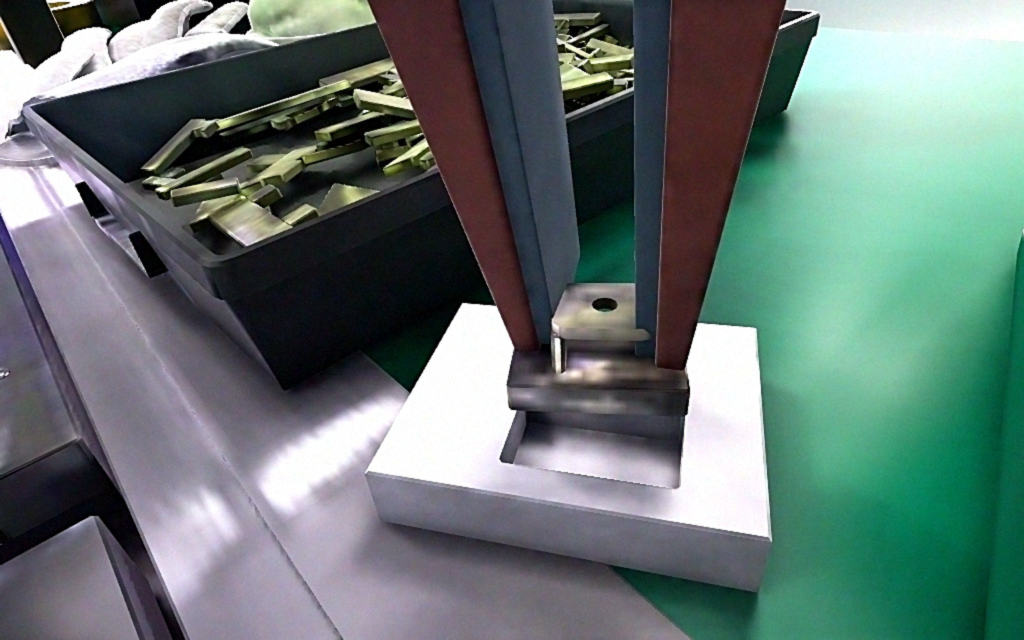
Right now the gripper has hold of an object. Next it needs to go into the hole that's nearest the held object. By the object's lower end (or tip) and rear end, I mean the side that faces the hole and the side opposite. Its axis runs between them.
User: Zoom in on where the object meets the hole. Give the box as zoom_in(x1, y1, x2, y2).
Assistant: zoom_in(370, 270, 740, 640)
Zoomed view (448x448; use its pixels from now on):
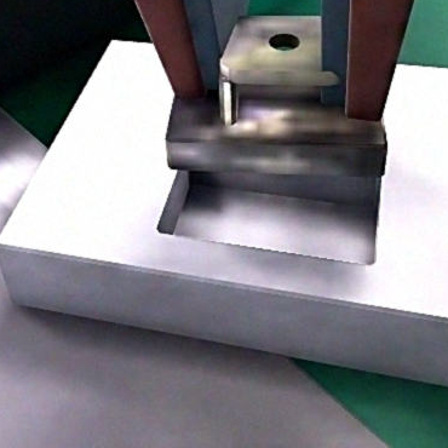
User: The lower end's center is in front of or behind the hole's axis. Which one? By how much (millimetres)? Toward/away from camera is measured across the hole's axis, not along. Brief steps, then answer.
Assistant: Lower end at (274, 133), hole at (271, 199)
Gap along the axis ≈ 10.4 mm
Pushed straight in, it lands at (275, 188)
Its miss has a component of 11.0 px away from the viewer
Scale that way ≈ 5.26 px/mm
Offset = 11.0 / 5.26 = 2.1 mm
=> Behind, 2.1 mm
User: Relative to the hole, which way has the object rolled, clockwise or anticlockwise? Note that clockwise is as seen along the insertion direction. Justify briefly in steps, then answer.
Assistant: Across its lower end, its midline runs from (174, 130) to (378, 136)
Matched to the hole, that would run from (177, 121) to (379, 145)
So it's rolled about 8° anticlockwise
=> Anticlockwise
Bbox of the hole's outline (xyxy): [154, 145, 382, 266]
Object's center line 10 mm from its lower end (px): (275, 71)
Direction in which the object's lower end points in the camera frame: [0.07, 0.82, 0.57]
